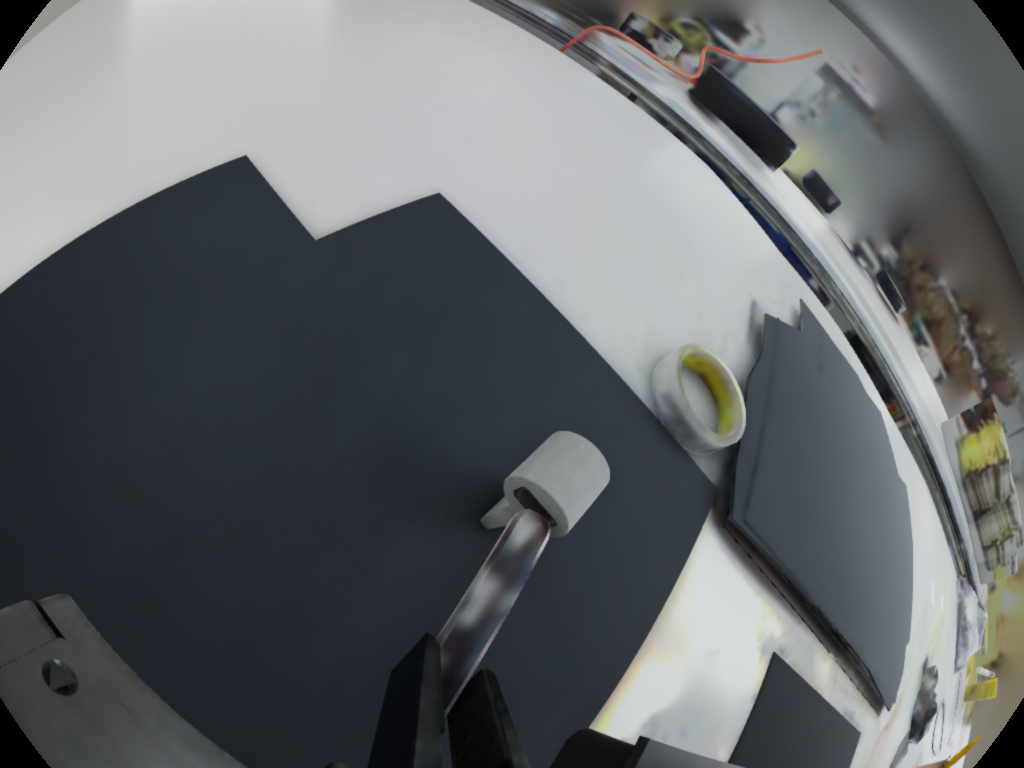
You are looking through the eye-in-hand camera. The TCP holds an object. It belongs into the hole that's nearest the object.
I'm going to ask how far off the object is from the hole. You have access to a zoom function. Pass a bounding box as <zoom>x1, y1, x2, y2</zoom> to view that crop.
<zoom>360, 430, 580, 650</zoom>
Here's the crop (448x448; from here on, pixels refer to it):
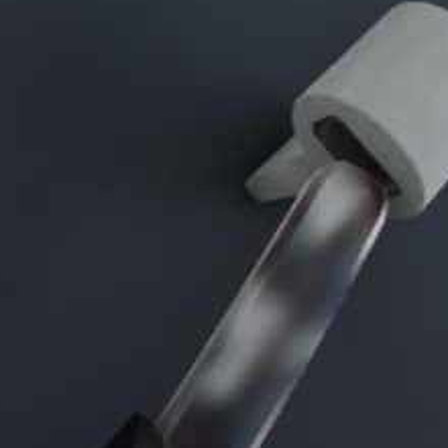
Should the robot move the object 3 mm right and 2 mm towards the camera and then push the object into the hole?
Not yet. That move goes the wrong way. Swing the object's rear end 13 degrees left, pivoting on its leading end. Twist it 9 degrees clockwise, as seen from its rear end. Shift the object 3 mm left and 2 mm towards the camera. Then slide it straight in.
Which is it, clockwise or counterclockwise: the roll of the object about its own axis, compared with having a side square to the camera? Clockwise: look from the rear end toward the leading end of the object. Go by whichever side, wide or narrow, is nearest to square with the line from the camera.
clockwise
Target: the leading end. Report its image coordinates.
[360, 174]
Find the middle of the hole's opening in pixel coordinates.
[355, 159]
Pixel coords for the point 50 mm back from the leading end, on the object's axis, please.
[248, 367]
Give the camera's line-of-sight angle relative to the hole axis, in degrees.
63 degrees
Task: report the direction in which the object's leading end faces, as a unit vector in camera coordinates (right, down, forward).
[0.46, -0.60, 0.65]
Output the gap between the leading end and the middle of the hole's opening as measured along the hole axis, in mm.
1 mm
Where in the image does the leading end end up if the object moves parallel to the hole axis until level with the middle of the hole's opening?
[363, 171]
